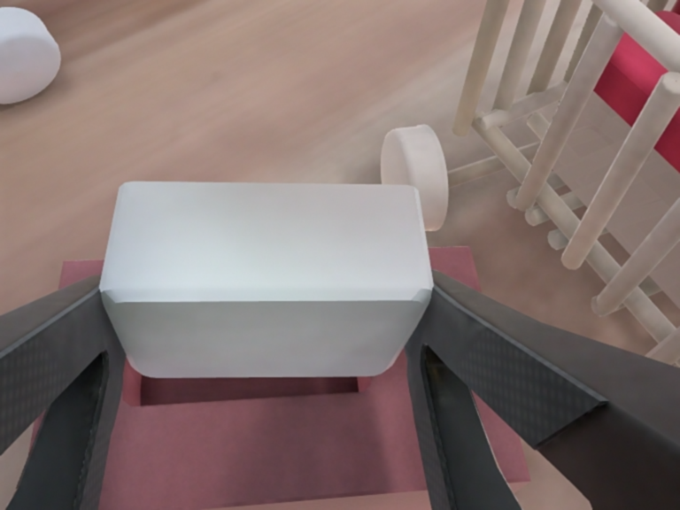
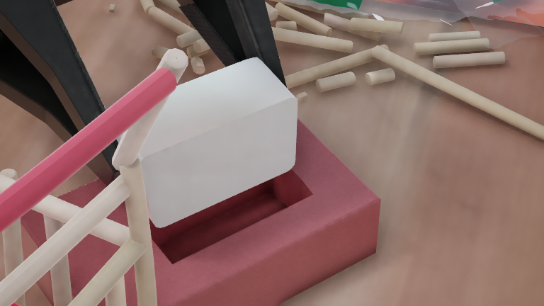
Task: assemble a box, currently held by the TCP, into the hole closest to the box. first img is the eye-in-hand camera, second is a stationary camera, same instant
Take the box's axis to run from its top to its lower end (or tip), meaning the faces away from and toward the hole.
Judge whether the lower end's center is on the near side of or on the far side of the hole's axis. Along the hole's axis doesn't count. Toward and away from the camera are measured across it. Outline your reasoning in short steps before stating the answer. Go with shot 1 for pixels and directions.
Shot 1: lower end at (269, 328), hole at (247, 347)
Shot 2: lower end at (206, 177), hole at (224, 204)
Let g be the gap along the axis, d the offset away from shot 1's camera, and s the offset to the right in shot 1
s ≈ 4.7 mm
In shot 1 it looks 3.2 mm out along the axis: 0.43 g + 0.9 d - 0.04 s = 3.2
In shot 2 it looks 8.4 mm out along the axis: 0.69 g - 0.61 d - 0.4 s = 8.4
Solving: g = 12.8 mm, d = -2.4 mm
=> near side
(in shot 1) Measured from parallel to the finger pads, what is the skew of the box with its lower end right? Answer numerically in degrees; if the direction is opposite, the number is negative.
+2
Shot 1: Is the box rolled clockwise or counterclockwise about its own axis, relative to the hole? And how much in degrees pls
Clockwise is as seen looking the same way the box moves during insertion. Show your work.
Across its lower end, its midline runs from (150, 329) to (383, 327)
Matched to the hole, that would run from (150, 334) to (382, 322)
So it's rolled about 3° clockwise
=> clockwise, 3 deg
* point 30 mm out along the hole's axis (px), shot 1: (240, 275)
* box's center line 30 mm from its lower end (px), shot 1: (265, 241)
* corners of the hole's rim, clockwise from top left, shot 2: (132, 215), (272, 150), (315, 193), (172, 264)
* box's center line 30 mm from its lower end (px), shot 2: (204, 105)
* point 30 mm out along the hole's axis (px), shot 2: (222, 135)
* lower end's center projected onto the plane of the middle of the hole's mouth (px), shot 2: (208, 206)
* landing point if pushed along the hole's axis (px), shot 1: (269, 355)
